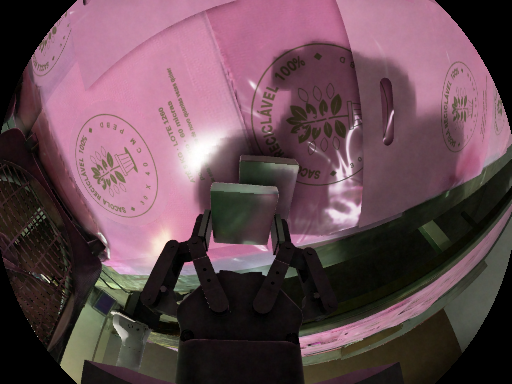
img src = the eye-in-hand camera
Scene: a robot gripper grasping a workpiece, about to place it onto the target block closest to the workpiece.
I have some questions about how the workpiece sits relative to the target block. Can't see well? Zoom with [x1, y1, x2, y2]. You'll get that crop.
[170, 110, 340, 280]
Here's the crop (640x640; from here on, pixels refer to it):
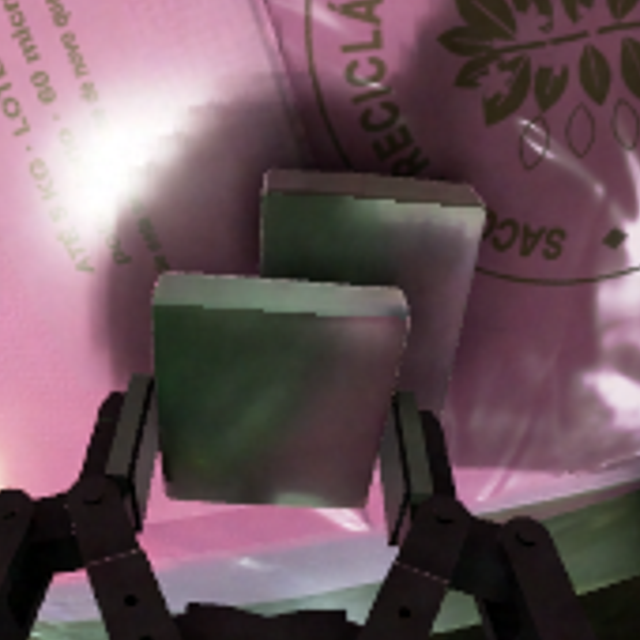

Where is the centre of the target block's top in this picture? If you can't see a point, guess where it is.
(360, 337)

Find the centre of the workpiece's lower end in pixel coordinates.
(273, 387)

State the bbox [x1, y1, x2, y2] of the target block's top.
[252, 190, 489, 450]

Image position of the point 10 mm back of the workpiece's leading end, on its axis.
(272, 413)

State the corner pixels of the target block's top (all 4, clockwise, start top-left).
(262, 190), (489, 208), (434, 450), (252, 442)

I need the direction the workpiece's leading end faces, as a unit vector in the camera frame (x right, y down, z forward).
[-0.03, -0.58, 0.81]

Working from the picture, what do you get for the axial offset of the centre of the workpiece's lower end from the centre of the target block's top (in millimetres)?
5.7

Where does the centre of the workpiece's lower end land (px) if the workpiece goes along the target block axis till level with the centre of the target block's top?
(273, 374)

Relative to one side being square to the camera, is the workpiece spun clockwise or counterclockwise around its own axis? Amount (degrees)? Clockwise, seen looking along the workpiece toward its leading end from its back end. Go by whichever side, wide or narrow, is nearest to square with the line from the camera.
2° clockwise

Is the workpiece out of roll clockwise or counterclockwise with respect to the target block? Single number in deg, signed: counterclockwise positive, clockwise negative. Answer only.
-1

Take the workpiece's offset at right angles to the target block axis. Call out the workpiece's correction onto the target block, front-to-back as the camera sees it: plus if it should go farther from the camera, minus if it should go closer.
-11.9 mm

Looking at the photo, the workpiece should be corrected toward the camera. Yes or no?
Yes

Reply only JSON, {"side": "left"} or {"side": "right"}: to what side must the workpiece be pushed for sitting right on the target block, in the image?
{"side": "right"}
